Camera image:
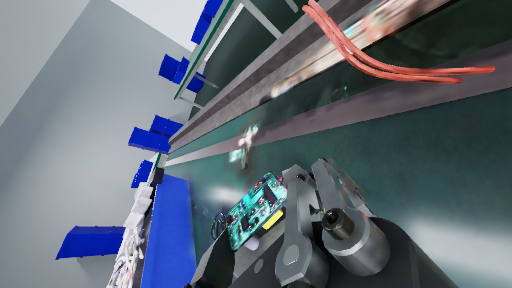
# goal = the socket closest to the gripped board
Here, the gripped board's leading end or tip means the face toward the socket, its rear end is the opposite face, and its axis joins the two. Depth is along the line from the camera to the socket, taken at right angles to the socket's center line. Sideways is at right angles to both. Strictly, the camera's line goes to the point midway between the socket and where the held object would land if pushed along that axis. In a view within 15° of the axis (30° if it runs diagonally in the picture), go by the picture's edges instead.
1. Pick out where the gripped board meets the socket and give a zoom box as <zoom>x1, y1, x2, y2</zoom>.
<zoom>210, 128, 370, 288</zoom>
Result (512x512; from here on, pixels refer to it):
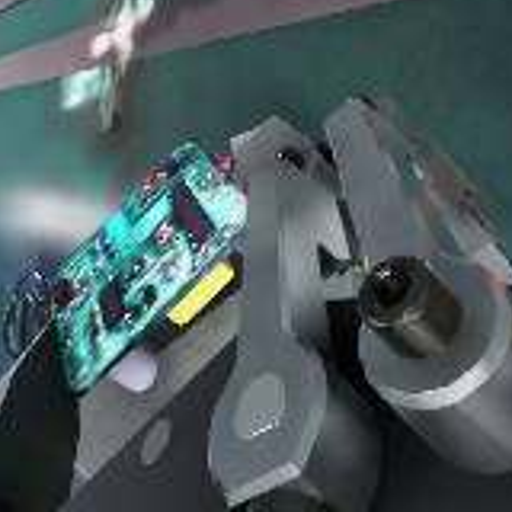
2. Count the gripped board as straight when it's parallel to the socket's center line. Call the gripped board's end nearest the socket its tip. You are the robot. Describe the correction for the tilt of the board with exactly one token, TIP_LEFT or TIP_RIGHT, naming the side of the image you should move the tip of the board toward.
TIP_LEFT
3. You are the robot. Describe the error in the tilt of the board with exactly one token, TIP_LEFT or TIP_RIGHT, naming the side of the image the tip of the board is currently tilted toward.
TIP_RIGHT
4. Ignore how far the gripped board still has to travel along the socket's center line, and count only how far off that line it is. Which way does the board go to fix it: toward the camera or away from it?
Away from the camera, 11.3 mm.
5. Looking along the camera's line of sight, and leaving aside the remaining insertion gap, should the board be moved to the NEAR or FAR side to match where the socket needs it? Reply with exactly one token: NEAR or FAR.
FAR
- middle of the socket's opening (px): (182, 284)
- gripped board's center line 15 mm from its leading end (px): (157, 261)
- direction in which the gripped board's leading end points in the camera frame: [0.66, 0.64, 0.39]
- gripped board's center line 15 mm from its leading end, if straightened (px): (162, 254)
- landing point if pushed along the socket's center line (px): (205, 301)
